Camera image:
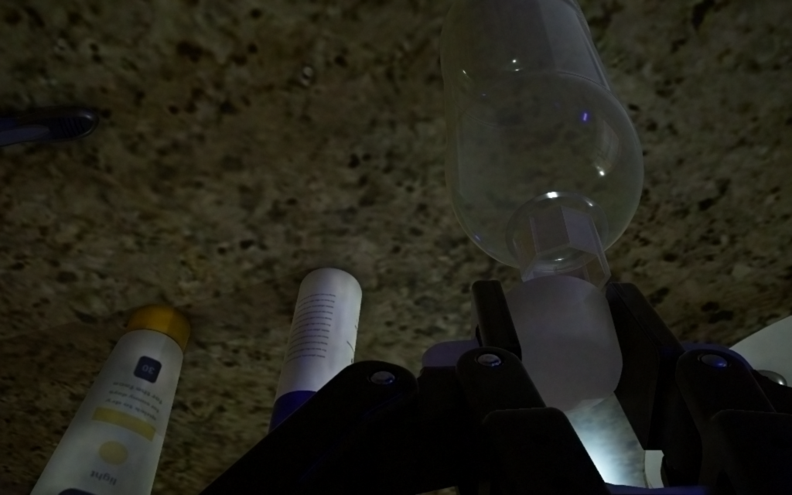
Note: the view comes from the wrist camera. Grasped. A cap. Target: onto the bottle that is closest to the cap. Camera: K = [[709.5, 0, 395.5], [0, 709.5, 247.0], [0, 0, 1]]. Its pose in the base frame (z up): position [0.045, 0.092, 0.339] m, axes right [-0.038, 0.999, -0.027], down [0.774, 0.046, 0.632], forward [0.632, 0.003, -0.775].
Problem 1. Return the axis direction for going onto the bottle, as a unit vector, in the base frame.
[0.00, 0.00, -1.00]
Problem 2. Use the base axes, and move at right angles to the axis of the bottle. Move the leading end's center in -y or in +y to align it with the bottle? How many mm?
6.1 mm +y
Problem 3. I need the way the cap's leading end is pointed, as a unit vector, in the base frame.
[0.01, 0.01, -1.00]
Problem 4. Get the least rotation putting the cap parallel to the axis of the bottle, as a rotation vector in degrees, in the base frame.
[-1, 0, 0]
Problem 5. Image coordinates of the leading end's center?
(550, 318)
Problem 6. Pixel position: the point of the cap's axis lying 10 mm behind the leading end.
(556, 348)
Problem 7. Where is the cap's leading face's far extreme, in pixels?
(559, 356)
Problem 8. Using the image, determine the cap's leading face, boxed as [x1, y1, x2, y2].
[492, 274, 609, 357]
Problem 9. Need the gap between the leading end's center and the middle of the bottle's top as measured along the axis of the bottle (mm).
15.0
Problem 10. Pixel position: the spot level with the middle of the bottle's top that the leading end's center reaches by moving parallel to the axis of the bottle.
(542, 276)
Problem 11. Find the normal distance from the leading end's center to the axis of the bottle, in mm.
6.1
